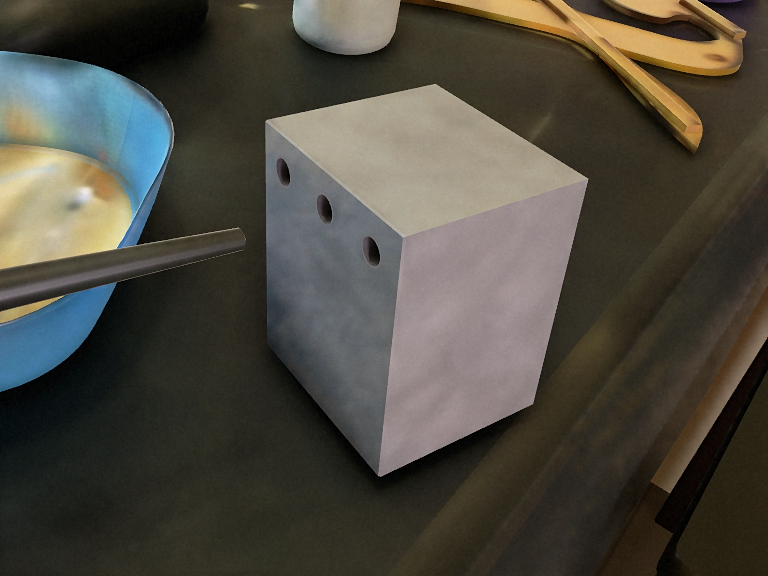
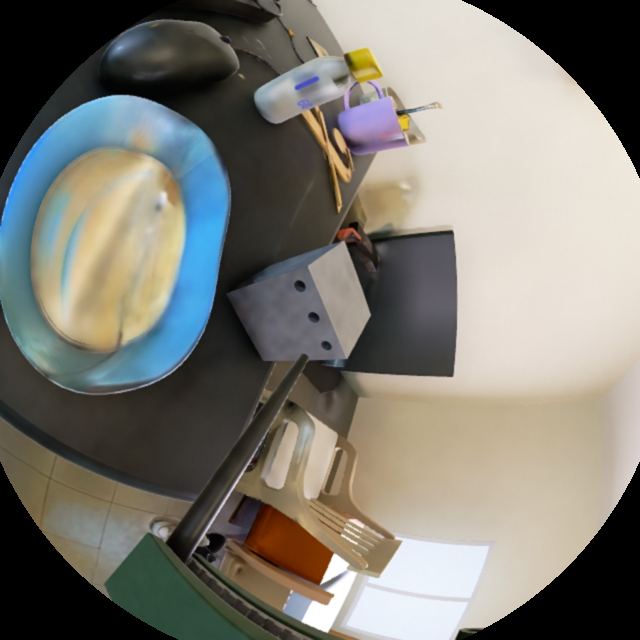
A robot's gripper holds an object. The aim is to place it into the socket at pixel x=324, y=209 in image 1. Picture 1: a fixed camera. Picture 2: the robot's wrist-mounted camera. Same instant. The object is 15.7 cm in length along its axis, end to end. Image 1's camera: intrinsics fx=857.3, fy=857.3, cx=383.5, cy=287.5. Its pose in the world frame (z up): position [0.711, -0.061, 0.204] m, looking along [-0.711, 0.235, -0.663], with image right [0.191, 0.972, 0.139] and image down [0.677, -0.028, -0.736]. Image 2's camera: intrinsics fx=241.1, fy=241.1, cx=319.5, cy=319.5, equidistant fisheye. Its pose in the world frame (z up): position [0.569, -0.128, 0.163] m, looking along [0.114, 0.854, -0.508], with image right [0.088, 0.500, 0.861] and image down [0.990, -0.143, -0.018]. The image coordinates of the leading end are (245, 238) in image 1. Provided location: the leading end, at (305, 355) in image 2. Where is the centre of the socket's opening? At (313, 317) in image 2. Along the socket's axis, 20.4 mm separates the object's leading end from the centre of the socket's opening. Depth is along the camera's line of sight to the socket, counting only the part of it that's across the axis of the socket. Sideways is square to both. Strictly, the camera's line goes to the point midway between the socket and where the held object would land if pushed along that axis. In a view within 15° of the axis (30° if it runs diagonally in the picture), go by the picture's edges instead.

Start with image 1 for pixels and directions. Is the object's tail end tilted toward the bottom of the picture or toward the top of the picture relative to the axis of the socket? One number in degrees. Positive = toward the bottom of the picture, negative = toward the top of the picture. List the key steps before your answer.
Leading end at (245, 238)
30 mm back along its center line: (72, 274)
If it were straight, that would be at (73, 287)
The difference has a component of 12.1 px toward the top of the picture
At about 6.44 px/mm, that's 12.1 / 6.44 = 1.9 mm
Its tail end leans asin(1.9 / 30) = 4° that way, so its leading end points toward the bottom of the picture
Answer: -4
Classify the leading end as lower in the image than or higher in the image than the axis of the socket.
lower
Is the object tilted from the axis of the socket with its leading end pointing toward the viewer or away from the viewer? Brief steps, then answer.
If it were straight, the object would be seen about 68° from end-on
It's seen about 65° from end-on
Its tail end leans 68 - 65 = 3° toward the viewer, so its leading end points away from the viewer
Answer: away
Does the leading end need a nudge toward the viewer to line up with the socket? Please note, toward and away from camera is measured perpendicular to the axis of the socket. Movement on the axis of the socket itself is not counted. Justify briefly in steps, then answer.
Image 1: leading end at (245, 238), socket at (324, 209)
Image 2: leading end at (305, 355), socket at (313, 317)
Let g be the gap along the axis, d the offset away from image 1's camera, and s the offset downward in image 1
s ≈ 1.1 mm
In image 1 it looks 14.6 mm out along the axis: 0.89 g + 0.46 d = 14.6
In image 2 it looks 7.8 mm across the axis (right is positive): -1.0 d + 0.08 s = 7.8
Solving: g = 20.4 mm, d = -7.7 mm
Answer: no
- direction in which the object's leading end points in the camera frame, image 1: [0.81, -0.22, 0.55]
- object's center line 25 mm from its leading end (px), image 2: (276, 400)
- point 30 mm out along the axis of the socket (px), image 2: (278, 357)
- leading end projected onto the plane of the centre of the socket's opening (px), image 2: (325, 329)
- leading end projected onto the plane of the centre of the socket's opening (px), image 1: (344, 209)
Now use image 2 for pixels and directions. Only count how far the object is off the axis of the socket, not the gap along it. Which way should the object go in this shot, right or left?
It should go left.
